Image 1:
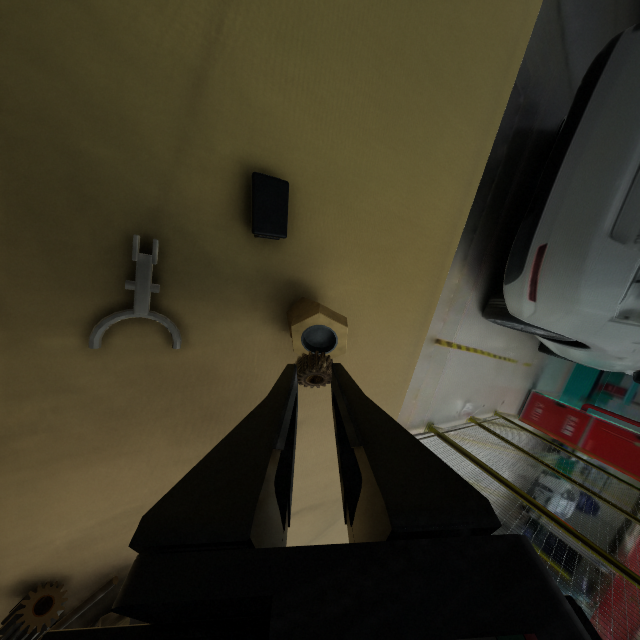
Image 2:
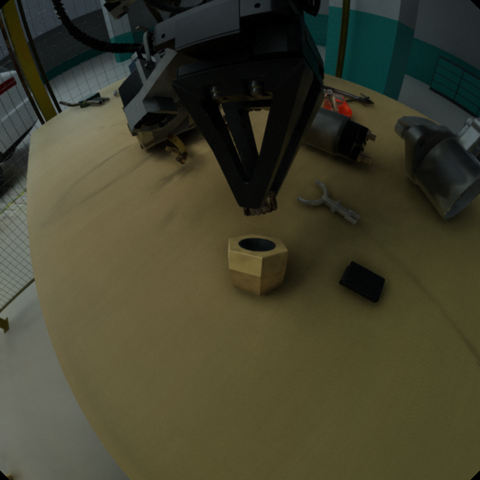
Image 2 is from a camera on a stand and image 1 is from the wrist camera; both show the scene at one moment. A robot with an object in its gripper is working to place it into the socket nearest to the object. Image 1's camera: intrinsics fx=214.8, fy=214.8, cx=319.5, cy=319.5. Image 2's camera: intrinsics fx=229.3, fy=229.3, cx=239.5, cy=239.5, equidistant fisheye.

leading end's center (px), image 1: (314,362)
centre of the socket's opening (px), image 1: (319,340)
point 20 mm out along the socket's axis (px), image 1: (317,361)
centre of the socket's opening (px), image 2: (257,244)
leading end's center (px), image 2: (261,211)
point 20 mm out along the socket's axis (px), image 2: (259,213)
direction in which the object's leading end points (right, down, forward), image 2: [0.23, 0.93, 0.30]
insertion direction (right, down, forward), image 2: [-0.04, 0.94, 0.34]
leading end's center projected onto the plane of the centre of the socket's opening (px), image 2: (258,243)
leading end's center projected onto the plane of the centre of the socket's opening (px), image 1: (316,339)
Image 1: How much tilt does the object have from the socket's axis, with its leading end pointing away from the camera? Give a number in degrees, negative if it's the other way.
-14
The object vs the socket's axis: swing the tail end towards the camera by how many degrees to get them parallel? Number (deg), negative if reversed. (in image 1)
+14
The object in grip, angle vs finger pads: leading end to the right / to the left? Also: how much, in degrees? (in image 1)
0 degrees
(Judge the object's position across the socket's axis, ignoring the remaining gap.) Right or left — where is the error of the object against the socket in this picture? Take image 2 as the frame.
Right
